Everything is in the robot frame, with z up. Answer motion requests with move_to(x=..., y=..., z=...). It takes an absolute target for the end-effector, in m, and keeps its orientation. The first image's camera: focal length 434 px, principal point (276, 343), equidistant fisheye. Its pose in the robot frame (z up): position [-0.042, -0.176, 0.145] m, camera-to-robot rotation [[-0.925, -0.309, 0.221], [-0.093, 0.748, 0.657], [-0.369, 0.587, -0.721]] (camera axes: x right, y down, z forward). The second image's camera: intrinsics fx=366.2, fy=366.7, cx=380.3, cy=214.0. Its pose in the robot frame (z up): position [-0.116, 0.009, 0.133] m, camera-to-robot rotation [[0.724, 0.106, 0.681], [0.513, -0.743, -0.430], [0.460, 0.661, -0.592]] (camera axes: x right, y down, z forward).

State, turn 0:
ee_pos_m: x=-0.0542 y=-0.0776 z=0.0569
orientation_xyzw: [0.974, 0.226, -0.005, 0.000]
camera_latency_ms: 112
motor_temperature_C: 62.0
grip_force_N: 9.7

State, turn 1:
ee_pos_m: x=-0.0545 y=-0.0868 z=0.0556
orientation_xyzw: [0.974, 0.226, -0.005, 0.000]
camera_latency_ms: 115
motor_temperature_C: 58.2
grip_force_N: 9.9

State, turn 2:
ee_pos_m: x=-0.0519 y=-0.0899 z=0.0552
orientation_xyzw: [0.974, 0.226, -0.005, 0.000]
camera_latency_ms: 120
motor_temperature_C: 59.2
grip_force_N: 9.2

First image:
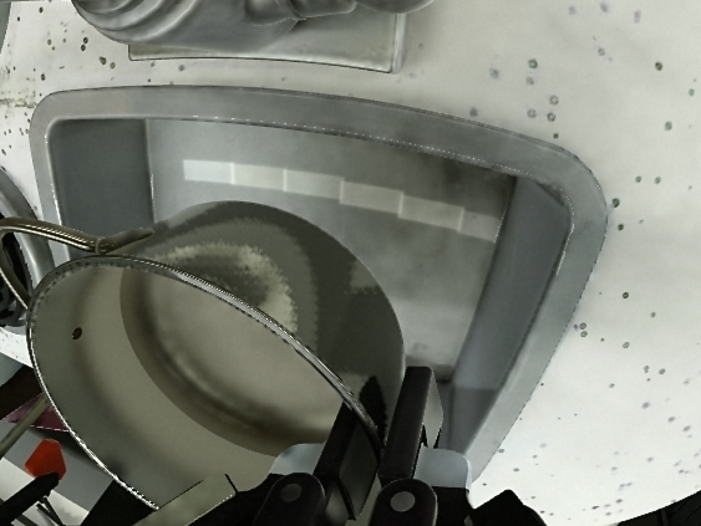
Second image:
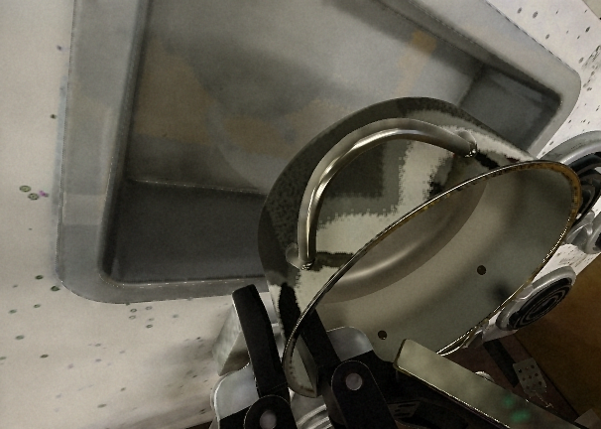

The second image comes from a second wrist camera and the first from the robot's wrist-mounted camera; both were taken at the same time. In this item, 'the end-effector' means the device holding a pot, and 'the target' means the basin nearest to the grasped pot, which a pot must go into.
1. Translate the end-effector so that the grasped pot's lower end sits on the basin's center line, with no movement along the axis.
move_to(x=-0.0405, y=-0.0866, z=0.0552)
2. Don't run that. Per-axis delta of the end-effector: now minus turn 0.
x=0.0023 y=-0.0123 z=-0.0017
